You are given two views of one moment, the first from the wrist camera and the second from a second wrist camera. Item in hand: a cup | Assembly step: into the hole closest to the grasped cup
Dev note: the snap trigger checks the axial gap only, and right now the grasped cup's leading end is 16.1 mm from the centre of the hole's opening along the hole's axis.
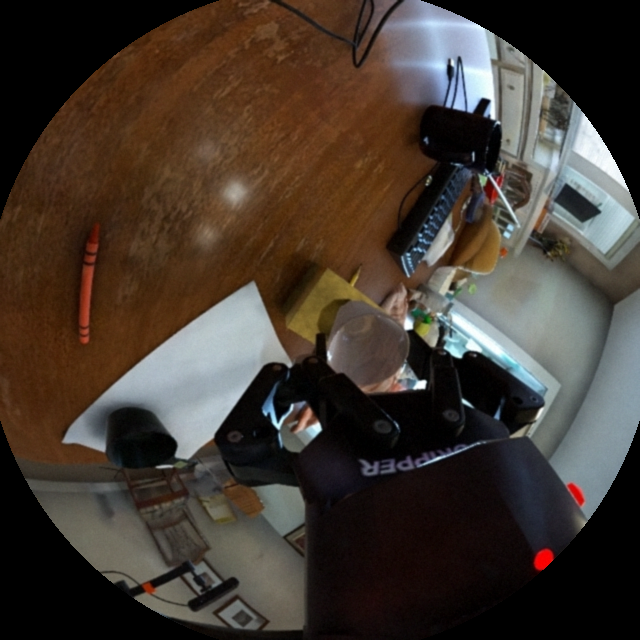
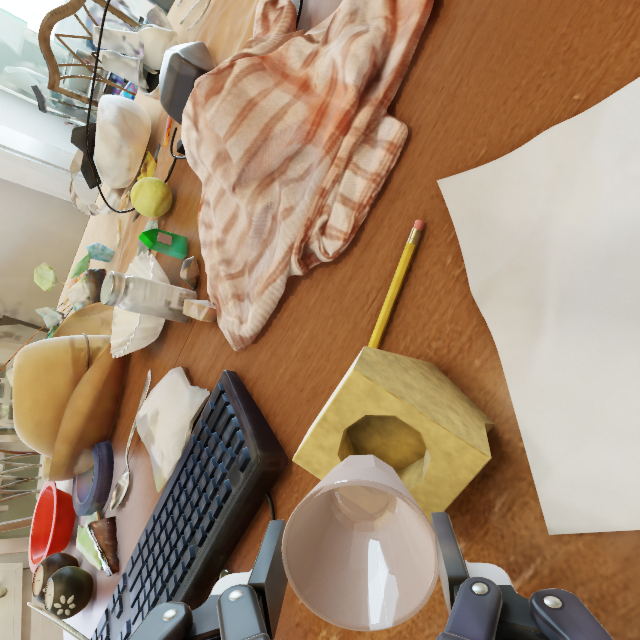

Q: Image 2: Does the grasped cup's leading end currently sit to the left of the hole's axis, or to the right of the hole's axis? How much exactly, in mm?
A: left, 5.6 mm
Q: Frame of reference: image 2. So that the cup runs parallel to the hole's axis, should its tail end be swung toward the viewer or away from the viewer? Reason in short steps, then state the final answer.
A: If it were straight, the cup would be seen about 36° from end-on
It's seen about 25° from end-on
Its tail end leans 36 - 25 = 11° toward the viewer, so its leading end points away from the viewer
Answer: away
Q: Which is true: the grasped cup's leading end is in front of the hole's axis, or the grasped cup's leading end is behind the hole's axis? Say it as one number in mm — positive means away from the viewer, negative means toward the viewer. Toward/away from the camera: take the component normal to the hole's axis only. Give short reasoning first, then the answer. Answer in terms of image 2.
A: Image 2: leading end at [363, 487], hole at [382, 455]
Image 1: leading end at [355, 318], hole at [341, 322]
Let g be the gap along the axis, d the offset away from image 2's camera, and s the offset to the right in image 2
s ≈ -5.6 mm
In image 2 it looks 17.1 mm out along the axis: 0.53 g + 0.85 d + 0.02 s = 17.1
In image 1 it looks 5.0 mm out along the axis: 0.37 g - 0.51 d - 0.77 s = 5.0
Solving: g = 16.0 mm, d = 10.3 mm
Answer: +10.3
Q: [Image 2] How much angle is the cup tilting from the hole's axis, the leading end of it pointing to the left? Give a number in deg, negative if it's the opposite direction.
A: +5
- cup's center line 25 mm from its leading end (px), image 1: [360, 331]
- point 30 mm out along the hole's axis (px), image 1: [350, 332]
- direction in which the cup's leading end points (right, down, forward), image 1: [-0.03, -0.42, 0.91]
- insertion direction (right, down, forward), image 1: [-0.16, -0.26, 0.95]
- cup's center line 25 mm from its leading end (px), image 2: [362, 513]
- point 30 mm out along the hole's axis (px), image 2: [375, 490]
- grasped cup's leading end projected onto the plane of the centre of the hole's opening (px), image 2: [368, 469]
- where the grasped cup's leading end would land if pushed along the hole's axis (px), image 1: [350, 313]
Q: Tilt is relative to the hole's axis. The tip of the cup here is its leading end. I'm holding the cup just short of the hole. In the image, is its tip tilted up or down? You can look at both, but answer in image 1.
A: Up
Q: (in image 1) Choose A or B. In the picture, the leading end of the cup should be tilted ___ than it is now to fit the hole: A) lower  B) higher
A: A
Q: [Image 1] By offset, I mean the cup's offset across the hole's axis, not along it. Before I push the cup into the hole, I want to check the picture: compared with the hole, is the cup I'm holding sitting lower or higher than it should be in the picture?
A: higher
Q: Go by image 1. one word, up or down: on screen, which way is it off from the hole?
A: up
